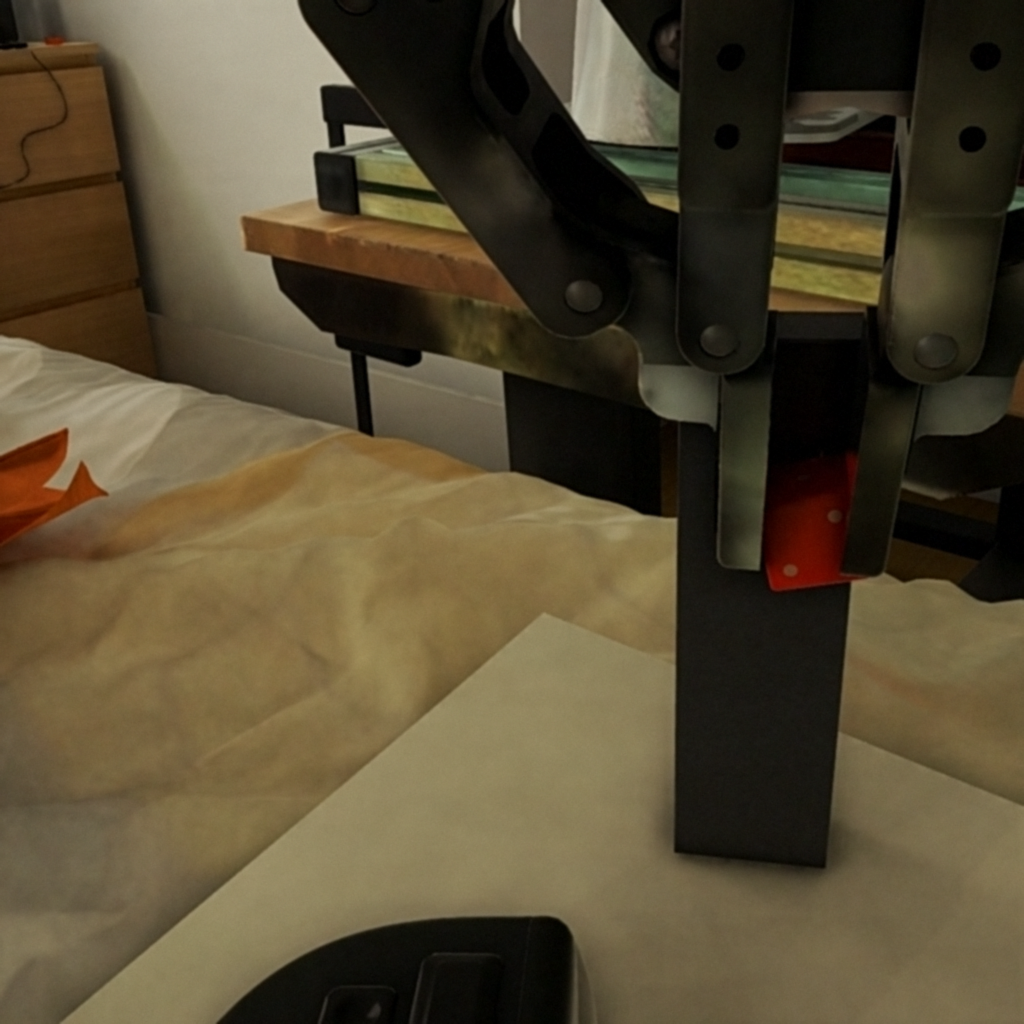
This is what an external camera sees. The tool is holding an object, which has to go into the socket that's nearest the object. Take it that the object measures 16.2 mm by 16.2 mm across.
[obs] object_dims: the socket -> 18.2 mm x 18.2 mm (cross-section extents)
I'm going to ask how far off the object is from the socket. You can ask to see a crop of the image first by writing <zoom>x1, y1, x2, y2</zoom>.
<zoom>610, 310, 940, 640</zoom>
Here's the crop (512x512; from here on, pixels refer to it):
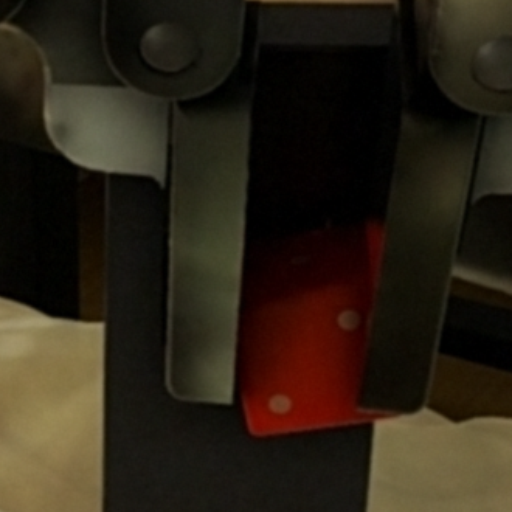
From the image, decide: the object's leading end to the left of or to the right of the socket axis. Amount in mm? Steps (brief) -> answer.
Leading end at (314, 294), socket at (243, 280)
Gap along the axis ≈ 4.2 mm
Pushed straight in, it lands at (313, 278)
Its miss has a component of 70.1 px to the right
Scale that way ≈ 9.15 px/mm
Offset = 70.1 / 9.15 = 7.7 mm
So: right, 7.7 mm
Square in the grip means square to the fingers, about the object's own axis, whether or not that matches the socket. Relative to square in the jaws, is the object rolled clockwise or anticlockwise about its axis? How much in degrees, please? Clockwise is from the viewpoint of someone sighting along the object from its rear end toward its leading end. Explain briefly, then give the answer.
Across its leading end, its midline runs from (241, 306) to (389, 283)
Square in the fingers, that would run from (240, 289) to (390, 300)
So it's rolled about 15° anticlockwise
So: anticlockwise, 15 degrees
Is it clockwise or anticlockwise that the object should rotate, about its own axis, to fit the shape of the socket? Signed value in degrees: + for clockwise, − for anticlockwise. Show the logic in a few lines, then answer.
Across its leading end, its midline runs from (241, 306) to (389, 283)
Matched to the socket, that would run from (239, 291) to (390, 298)
So it's rolled about 13° anticlockwise
So: +13
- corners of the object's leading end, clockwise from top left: (227, 241), (377, 216), (401, 347), (255, 368)
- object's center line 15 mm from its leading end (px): (314, 357)
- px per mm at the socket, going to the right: 9.1
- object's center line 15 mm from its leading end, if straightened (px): (317, 359)
